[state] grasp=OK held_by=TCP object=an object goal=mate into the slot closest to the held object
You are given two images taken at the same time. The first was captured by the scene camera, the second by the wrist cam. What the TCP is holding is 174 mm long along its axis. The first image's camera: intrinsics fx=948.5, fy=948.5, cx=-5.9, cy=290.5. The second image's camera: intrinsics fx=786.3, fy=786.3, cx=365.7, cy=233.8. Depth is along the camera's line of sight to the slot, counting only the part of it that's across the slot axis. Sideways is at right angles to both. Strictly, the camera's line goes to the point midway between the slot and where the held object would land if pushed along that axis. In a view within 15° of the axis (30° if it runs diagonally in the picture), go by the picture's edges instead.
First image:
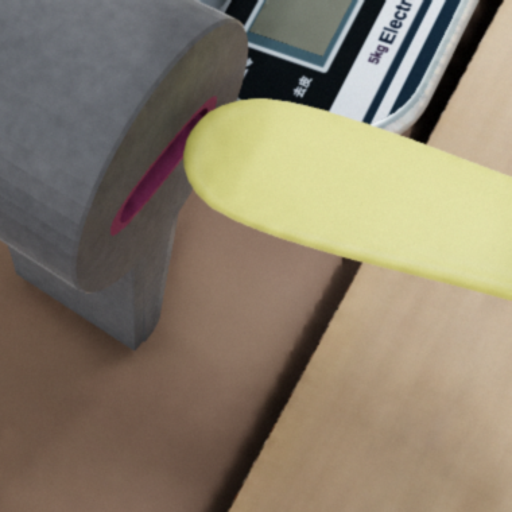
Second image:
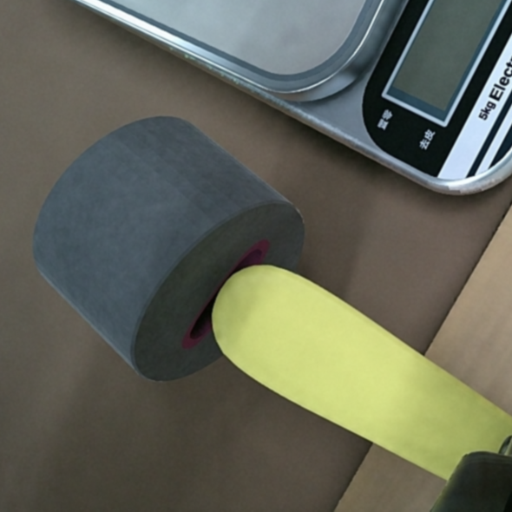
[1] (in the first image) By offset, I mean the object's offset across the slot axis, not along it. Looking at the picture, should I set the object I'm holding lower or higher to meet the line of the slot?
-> lower

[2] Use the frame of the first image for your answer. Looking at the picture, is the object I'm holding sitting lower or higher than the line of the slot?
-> higher

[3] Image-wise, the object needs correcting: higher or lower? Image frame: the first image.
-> Lower

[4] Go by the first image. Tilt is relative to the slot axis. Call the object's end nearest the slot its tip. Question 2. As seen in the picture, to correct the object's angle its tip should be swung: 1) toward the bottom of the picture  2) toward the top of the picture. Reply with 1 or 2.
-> 2

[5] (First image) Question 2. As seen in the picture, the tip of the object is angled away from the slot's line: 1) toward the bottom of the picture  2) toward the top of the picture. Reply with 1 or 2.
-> 1

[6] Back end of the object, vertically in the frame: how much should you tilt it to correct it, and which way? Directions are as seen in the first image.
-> 10°, down

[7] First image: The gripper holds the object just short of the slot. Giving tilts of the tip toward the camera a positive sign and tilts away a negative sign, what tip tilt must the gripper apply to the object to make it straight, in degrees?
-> -3°

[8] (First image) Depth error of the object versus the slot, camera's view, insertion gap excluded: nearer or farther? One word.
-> nearer
